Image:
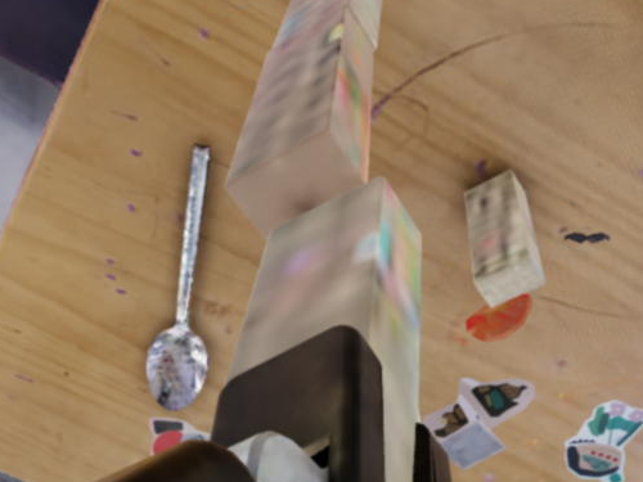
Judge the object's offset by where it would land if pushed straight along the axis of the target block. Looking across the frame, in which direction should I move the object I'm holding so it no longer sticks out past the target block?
To the left.
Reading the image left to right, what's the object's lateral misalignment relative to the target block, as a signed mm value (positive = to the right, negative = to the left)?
+10.9 mm
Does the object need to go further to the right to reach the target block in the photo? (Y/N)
N
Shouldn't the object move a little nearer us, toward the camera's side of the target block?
Yes
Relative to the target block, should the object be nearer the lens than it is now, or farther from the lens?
Nearer
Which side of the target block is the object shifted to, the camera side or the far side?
The far side, 2.2 mm.
